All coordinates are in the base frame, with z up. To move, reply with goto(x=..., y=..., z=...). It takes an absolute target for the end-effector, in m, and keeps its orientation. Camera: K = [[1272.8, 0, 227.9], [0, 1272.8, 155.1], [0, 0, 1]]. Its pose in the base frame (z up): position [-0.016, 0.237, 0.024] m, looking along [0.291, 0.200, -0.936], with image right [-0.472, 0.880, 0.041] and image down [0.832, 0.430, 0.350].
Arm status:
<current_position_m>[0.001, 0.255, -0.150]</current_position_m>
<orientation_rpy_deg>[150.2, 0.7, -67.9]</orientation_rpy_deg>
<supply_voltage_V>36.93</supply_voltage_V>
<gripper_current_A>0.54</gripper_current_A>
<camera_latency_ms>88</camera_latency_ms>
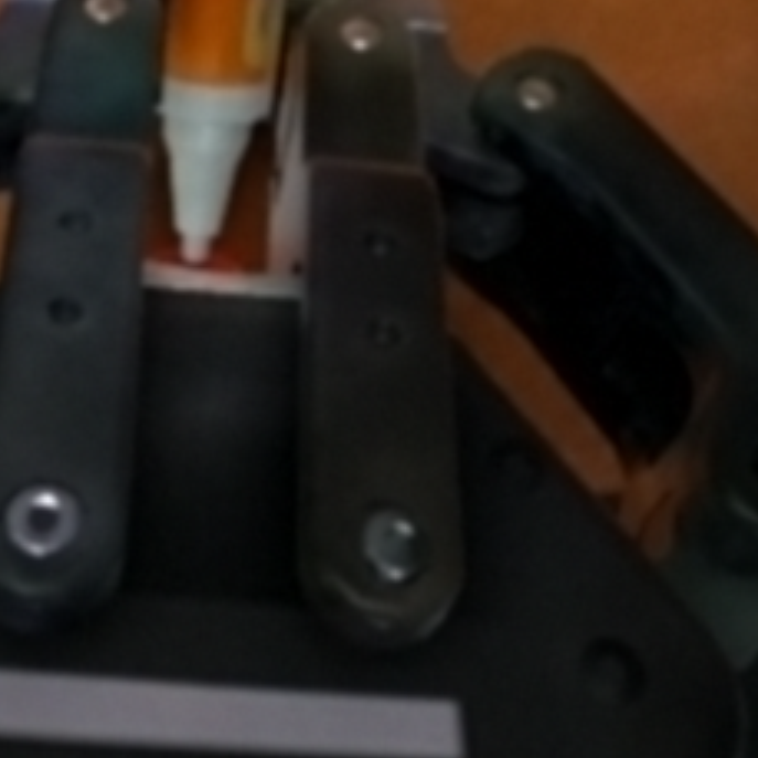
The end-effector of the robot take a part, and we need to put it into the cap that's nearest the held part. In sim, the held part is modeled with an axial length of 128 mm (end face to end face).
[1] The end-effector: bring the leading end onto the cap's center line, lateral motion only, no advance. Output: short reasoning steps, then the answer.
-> Now at [0.001, 0.255, -0.150]
Move by [0.000, 0.000, -0.002]
x: 0.001 + 0.000 = 0.001
y: 0.255 + 0.000 = 0.255
z: -0.150 - 0.002 = -0.152
Answer: goto(x=0.001, y=0.255, z=-0.152)
